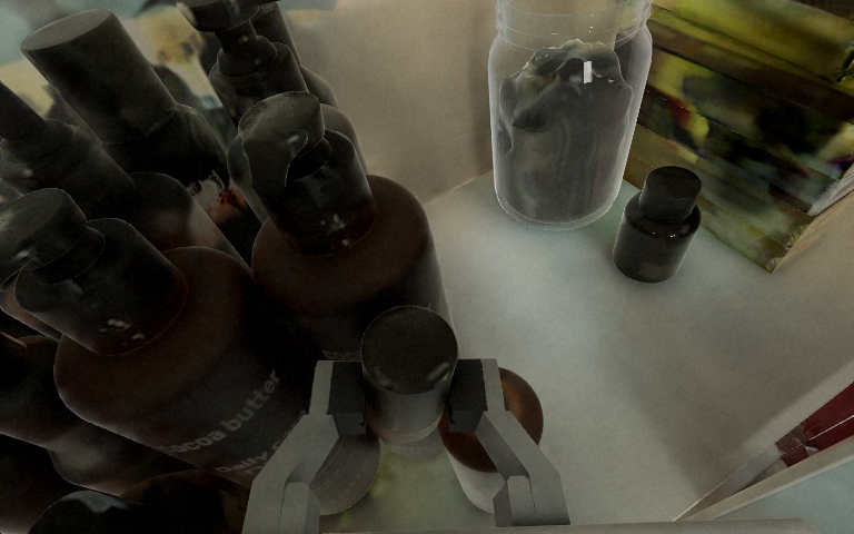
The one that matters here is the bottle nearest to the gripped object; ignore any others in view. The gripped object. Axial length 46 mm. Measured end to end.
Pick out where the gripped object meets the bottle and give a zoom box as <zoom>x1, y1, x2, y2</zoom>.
<zoom>230, 154, 610, 534</zoom>
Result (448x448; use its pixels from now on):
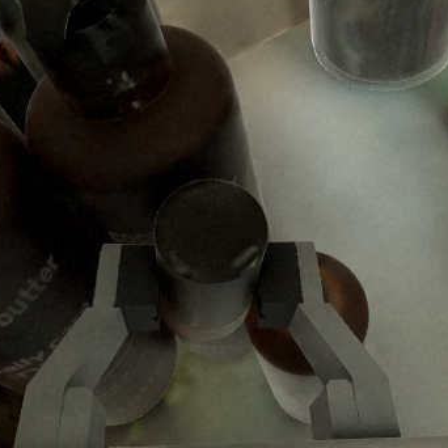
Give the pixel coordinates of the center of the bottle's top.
(302, 300)
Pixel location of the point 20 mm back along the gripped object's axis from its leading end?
(208, 269)
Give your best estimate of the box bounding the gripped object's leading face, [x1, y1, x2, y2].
[161, 253, 250, 341]
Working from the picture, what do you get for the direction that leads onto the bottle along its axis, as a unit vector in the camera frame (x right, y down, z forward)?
[0.17, 0.61, 0.78]
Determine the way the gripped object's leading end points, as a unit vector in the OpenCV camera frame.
[-0.07, 0.60, 0.79]
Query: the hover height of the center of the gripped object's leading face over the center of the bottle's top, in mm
19.1
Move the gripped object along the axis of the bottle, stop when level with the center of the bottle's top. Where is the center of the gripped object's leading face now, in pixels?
(217, 315)
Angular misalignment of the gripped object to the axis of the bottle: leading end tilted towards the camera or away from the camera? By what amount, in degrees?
5 deg away
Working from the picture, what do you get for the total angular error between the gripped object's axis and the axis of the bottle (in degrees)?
13
